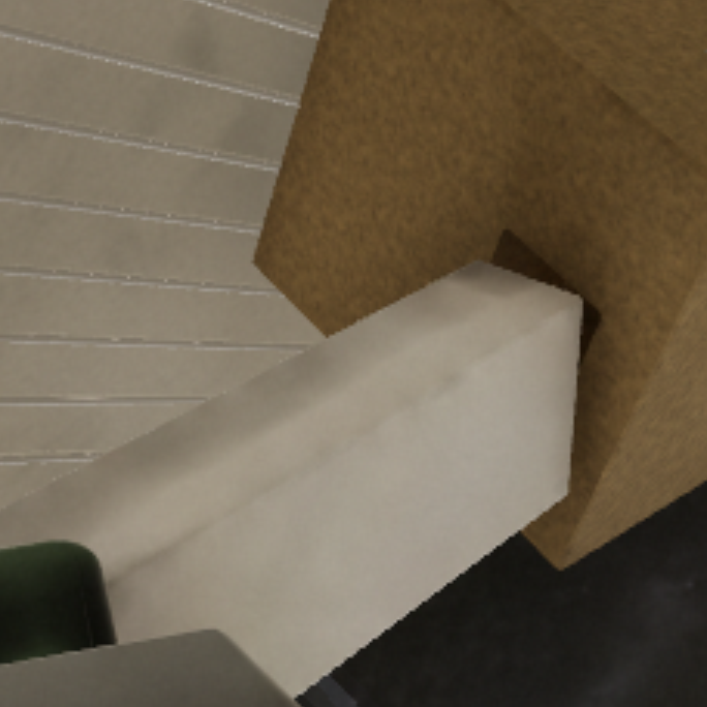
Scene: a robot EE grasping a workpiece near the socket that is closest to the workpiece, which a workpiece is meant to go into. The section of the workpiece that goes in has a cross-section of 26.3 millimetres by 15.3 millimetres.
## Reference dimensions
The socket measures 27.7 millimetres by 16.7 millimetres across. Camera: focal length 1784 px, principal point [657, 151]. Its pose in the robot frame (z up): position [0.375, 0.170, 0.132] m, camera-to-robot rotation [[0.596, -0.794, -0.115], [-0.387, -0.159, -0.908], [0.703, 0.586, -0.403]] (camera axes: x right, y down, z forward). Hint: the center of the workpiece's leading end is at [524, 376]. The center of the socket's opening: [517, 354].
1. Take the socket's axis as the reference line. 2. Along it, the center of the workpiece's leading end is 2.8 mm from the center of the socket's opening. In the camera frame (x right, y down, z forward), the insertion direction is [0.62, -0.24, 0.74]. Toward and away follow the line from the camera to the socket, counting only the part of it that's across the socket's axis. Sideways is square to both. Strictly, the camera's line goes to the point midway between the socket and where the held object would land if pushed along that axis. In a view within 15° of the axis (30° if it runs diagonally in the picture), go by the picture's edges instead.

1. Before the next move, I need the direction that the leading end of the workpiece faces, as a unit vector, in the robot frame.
[0.43, -0.89, -0.11]
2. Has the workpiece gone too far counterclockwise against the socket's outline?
Yes
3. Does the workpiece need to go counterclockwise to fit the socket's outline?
No
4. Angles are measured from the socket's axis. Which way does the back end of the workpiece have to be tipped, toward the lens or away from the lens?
Away from the lens
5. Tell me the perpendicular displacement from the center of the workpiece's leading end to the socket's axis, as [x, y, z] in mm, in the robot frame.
[-0.8, -0.4, -3.7]
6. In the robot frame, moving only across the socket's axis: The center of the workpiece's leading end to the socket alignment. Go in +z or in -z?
-z
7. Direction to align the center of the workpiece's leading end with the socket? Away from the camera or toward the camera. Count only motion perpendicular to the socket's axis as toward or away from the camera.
away
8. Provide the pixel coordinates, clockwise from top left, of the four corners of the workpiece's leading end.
[477, 256], [586, 295], [570, 495], [466, 451]
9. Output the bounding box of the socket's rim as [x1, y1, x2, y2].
[439, 225, 603, 478]
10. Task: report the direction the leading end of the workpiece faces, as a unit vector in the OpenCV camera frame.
[0.52, -0.27, 0.81]
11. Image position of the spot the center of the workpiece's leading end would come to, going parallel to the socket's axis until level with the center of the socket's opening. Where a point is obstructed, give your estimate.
[540, 368]
